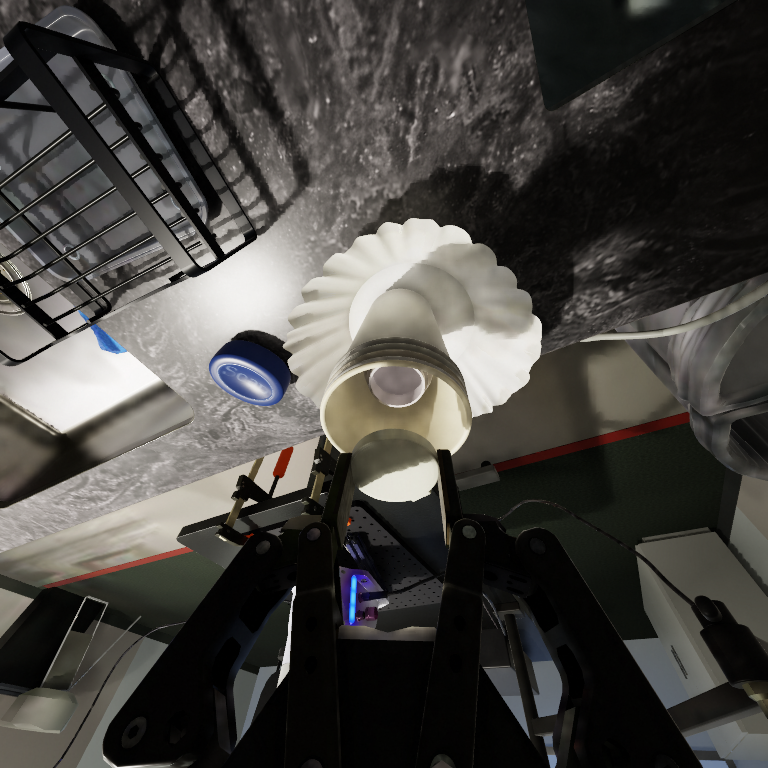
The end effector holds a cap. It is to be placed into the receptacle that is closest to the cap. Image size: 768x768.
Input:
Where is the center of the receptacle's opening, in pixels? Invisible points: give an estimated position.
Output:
(394, 424)

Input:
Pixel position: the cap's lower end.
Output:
(394, 461)

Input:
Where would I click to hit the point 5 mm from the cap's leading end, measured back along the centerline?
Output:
(394, 469)

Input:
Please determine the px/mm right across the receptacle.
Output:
1.8

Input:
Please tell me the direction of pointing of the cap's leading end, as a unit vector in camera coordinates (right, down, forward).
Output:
[0.05, -0.53, 0.85]

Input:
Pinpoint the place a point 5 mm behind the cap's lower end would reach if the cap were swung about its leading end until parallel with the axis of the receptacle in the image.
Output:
(394, 469)

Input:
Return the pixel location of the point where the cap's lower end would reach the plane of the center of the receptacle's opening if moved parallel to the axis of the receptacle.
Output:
(395, 424)

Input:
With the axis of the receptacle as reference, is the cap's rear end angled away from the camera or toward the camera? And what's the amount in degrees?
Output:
Toward, 6°

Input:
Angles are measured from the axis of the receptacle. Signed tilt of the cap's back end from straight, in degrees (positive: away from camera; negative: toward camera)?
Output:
-6°

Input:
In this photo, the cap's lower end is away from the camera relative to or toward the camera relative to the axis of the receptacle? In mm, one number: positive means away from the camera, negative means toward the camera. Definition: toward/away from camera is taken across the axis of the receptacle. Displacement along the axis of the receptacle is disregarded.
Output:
-0.3

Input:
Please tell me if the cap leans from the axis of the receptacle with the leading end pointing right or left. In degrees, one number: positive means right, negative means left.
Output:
0
